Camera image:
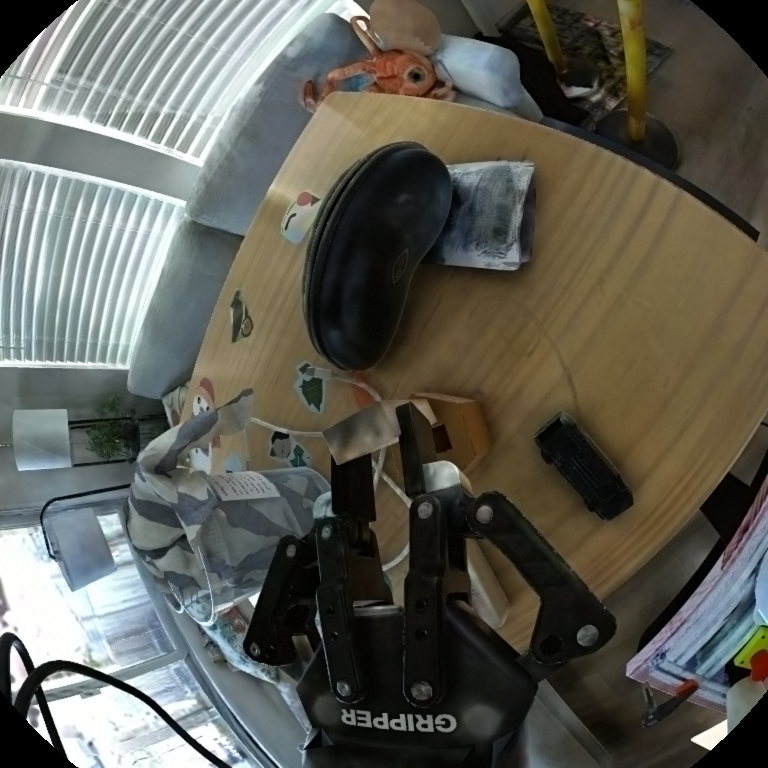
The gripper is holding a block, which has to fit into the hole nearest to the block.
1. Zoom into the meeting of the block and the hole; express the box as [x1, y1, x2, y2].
[260, 250, 490, 480]
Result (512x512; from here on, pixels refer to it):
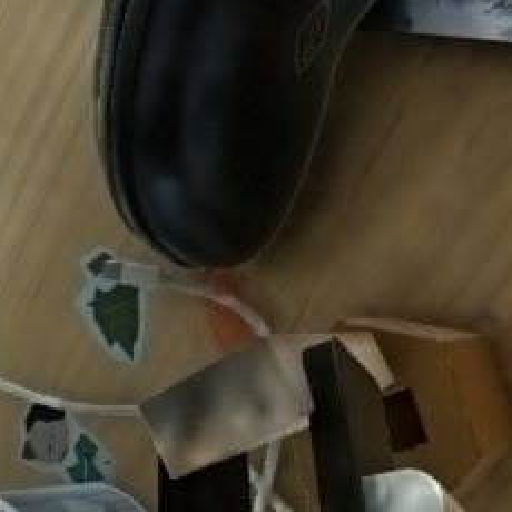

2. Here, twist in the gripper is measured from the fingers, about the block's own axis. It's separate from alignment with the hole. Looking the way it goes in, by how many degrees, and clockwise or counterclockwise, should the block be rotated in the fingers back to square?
It should be rotated 8° clockwise back to square.

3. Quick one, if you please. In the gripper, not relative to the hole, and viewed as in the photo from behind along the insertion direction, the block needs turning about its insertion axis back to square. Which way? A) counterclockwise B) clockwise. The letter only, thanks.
B

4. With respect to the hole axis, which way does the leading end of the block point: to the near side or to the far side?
Far side

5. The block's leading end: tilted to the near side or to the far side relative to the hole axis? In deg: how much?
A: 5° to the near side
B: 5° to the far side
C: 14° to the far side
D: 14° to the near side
C

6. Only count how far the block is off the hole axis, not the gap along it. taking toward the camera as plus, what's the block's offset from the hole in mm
-2.6 mm

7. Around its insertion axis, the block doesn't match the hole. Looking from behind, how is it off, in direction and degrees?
Counter-clockwise by 8°

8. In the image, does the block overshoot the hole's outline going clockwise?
No.

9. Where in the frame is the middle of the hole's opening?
(372, 429)

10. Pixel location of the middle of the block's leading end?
(339, 379)

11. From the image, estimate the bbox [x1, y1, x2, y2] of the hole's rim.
[319, 384, 428, 472]

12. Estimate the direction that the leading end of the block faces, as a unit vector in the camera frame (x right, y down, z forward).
[0.35, 0.04, 0.94]

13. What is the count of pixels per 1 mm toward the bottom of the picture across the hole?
3.8

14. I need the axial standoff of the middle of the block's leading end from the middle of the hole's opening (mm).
6.5 mm

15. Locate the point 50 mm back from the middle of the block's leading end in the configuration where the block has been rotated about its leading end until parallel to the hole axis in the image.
(216, 400)

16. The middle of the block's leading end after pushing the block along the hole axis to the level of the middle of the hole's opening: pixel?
(351, 377)

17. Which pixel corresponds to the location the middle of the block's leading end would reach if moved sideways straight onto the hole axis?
(360, 433)

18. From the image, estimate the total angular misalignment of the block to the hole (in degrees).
14°
